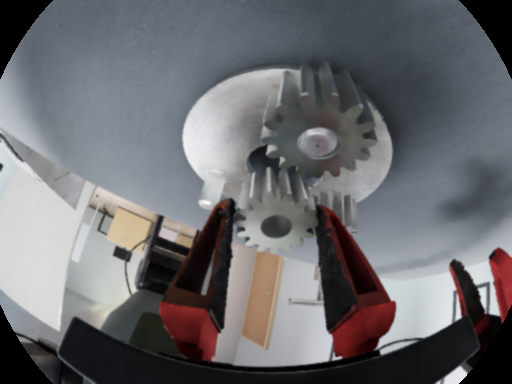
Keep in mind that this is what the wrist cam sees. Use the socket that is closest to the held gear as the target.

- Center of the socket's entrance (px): (284, 171)
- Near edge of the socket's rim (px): (288, 143)
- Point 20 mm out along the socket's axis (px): (281, 198)
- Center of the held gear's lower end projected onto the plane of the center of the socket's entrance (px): (278, 171)
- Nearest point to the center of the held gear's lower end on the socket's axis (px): (281, 198)

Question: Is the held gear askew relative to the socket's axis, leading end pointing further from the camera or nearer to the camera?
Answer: Further

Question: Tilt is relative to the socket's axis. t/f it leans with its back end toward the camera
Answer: true

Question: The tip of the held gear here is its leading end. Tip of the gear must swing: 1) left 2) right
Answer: 2

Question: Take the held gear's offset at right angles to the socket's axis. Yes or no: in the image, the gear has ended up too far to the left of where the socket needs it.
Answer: Yes

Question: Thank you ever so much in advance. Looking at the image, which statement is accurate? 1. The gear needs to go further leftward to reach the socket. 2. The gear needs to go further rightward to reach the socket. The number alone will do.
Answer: 2

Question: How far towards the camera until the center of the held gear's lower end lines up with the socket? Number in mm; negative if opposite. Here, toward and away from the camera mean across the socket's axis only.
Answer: 0.8
